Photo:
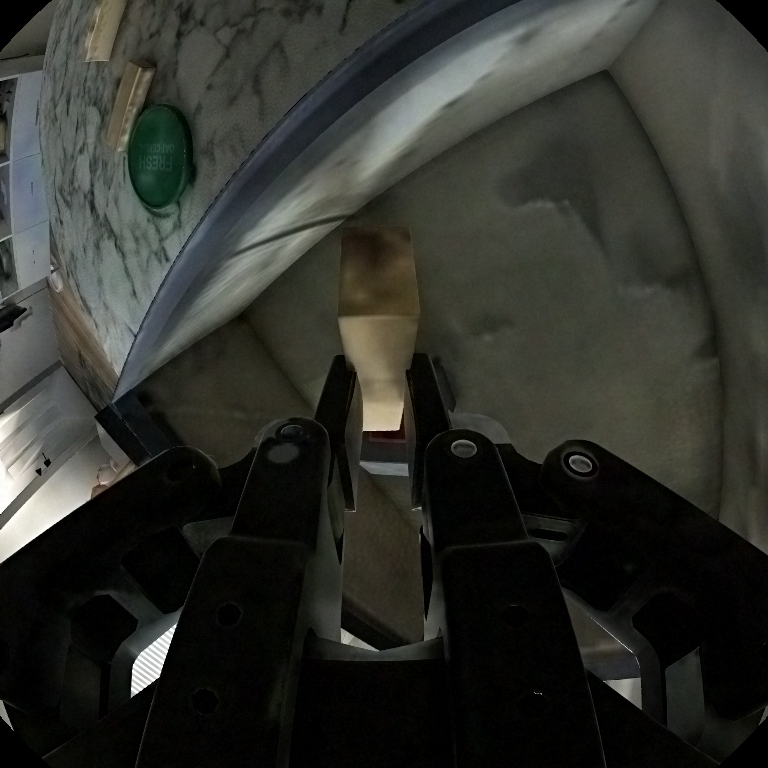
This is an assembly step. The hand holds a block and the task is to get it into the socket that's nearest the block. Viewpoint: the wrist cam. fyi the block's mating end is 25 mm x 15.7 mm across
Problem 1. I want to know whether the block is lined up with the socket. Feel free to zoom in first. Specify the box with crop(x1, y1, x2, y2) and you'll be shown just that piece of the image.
crop(170, 260, 440, 530)
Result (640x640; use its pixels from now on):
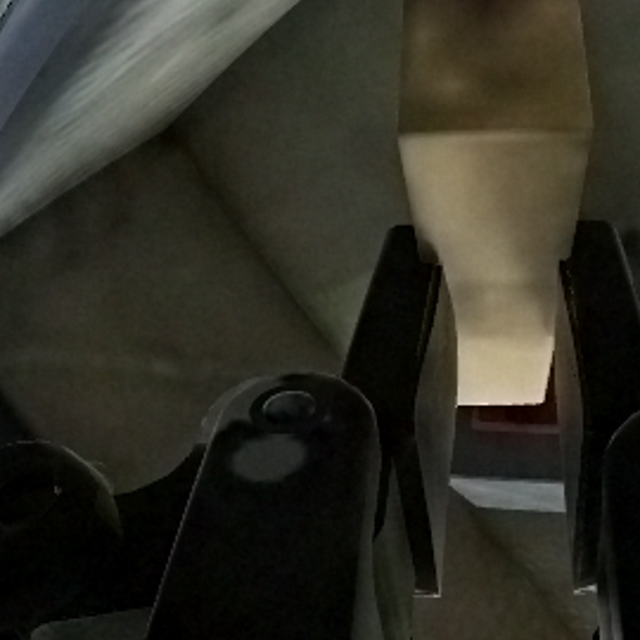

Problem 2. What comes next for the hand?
Swing the block's back end 16 degrees left and 6 degrees toward the top of the picture, pivoting on its leading end. Turn it 9 degrees clockwise, as seen from its back end. Move the block 0.7 mm left and 6.0 mm toward the top of the picture. Then guide it straight in.
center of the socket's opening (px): (528, 359)
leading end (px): (493, 334)
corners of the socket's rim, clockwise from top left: (496, 300), (577, 298), (563, 425), (476, 422)
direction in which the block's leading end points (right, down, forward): [0.01, 0.40, 0.92]
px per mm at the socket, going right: 5.1
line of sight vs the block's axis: 21 degrees
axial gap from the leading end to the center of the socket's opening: 23.5 mm
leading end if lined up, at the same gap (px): (490, 302)
